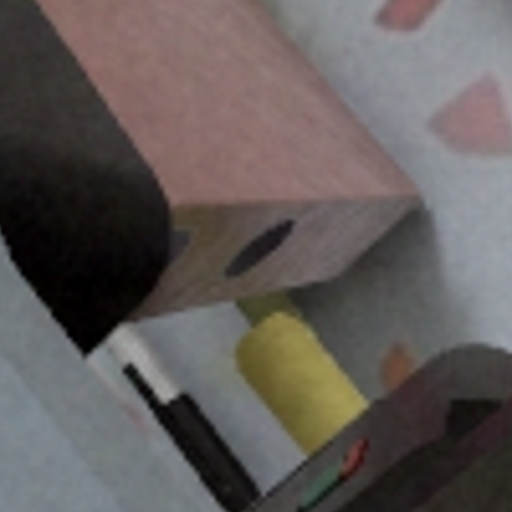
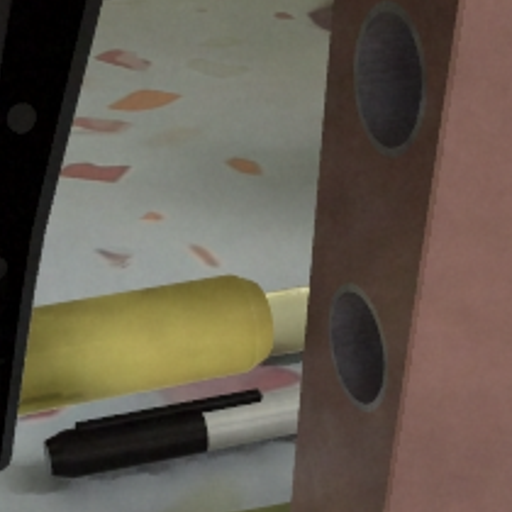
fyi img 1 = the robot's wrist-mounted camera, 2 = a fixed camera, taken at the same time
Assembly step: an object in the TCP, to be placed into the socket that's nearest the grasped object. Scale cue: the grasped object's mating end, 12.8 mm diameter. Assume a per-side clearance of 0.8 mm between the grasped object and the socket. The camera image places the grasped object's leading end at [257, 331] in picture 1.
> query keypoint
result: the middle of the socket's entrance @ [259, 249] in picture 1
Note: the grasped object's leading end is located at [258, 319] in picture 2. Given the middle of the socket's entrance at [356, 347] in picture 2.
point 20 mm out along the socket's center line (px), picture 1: [336, 347]
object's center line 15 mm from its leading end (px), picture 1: [316, 404]
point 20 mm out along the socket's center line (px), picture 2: [207, 375]
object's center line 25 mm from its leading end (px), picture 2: [71, 353]
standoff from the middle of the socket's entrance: 10 mm
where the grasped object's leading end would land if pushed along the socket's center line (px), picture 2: [328, 307]
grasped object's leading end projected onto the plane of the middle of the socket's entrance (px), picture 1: [220, 284]
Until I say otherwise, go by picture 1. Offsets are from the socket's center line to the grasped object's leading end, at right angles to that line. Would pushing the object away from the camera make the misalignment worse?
Yes
